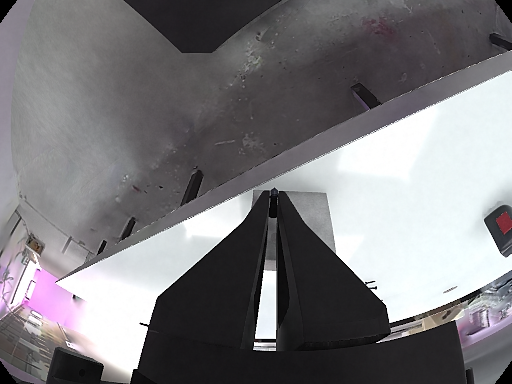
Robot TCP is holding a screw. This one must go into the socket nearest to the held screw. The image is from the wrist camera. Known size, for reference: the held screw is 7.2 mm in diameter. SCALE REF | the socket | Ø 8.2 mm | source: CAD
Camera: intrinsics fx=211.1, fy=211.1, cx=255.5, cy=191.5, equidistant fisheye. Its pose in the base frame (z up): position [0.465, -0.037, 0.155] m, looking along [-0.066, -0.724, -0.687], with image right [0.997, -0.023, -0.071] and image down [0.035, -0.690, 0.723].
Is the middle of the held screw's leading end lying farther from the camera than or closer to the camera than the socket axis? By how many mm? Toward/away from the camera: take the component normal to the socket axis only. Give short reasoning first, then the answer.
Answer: Leading end at (272, 212), socket at (276, 237)
Gap along the axis ≈ 29.1 mm
Pushed straight in, it lands at (271, 241)
Its miss has a component of 3.8 px closer to the camera
Scale that way ≈ 1.35 px/mm
Offset = 3.8 / 1.35 = 2.8 mm
Answer: 2.8 mm closer
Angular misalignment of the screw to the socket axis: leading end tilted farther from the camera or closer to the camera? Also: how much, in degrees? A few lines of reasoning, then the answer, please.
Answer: If it were straight, the screw would be seen about 38° from end-on
It's seen about 37° from end-on
Its tail end leans 38 - 37 = 1° closer to the camera, so its leading end points farther from the camera
Answer: 1° farther
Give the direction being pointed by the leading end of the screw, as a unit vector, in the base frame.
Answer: [-0.01, -1.00, -0.02]
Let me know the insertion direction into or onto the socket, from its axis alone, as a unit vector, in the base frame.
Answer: [0.00, -1.00, 0.00]
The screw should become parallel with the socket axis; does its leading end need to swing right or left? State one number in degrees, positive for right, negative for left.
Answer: 0
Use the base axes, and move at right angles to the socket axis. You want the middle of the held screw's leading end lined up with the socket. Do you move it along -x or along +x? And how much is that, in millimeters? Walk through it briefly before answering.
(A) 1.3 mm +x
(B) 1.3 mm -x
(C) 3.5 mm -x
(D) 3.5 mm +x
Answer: Move right ≈ 3.4 mm, along [1.00, 0.00, 0.05]
Move farther from the camera ≈ 2.8 mm, along [0.05, 0.00, -1.00]
x: 3.4 × 1.0 + 2.8 × 0.05 = 3.5 mm
Answer: D
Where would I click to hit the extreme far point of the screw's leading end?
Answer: (273, 207)
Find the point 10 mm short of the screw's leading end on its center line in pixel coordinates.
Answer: (273, 200)
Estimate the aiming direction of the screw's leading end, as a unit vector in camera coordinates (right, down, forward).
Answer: [0.02, 0.68, 0.74]
